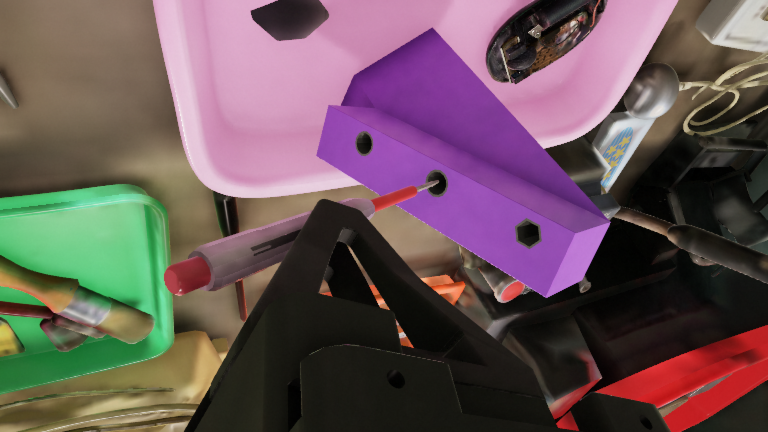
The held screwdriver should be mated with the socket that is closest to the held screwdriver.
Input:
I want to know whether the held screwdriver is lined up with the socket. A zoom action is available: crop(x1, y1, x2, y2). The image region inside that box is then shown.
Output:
crop(390, 120, 490, 220)
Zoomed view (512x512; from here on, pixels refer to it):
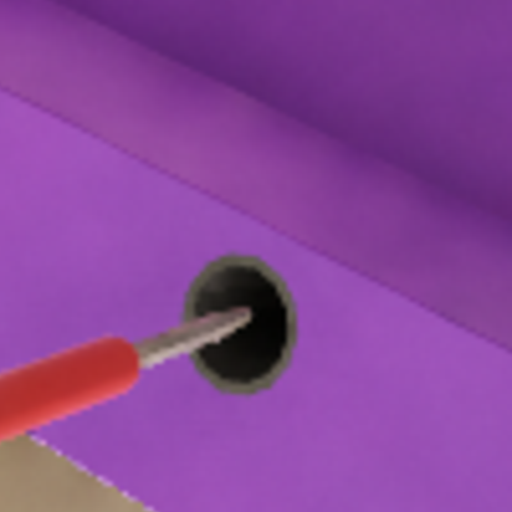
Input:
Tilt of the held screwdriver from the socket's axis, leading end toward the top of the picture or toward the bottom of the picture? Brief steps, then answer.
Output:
Leading end at (247, 313)
30 mm back along its center line: (63, 383)
If it were straight, that would be at (17, 334)
The difference has a component of 52.5 px toward the bottom of the picture
At about 13.14 px/mm, that's 52.5 / 13.14 = 4.0 mm
Its tail end leans asin(4.0 / 30) = 8° that way, so its leading end points toward the top of the picture
Final answer: Up
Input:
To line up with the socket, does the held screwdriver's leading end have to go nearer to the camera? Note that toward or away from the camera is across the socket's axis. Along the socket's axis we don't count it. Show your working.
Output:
Leading end at (247, 313), socket at (238, 324)
Gap along the axis ≈ 3.3 mm
Pushed straight in, it lands at (270, 311)
Its miss has a component of 32.3 px nearer to the camera
Scale that way ≈ 9.48 px/mm
Offset = 32.3 / 9.48 = 3.4 mm
Final answer: No
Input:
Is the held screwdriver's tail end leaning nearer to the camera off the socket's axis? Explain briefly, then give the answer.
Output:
If it were straight, the held screwdriver would be seen about 36° from end-on
It's seen about 30° from end-on
Its tail end leans 36 - 30 = 6° nearer to the camera, so its leading end points further from the camera
Final answer: Yes
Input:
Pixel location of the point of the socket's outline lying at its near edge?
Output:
(288, 320)
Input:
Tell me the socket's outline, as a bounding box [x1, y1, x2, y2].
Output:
[190, 266, 288, 383]
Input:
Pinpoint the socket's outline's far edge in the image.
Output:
(190, 329)
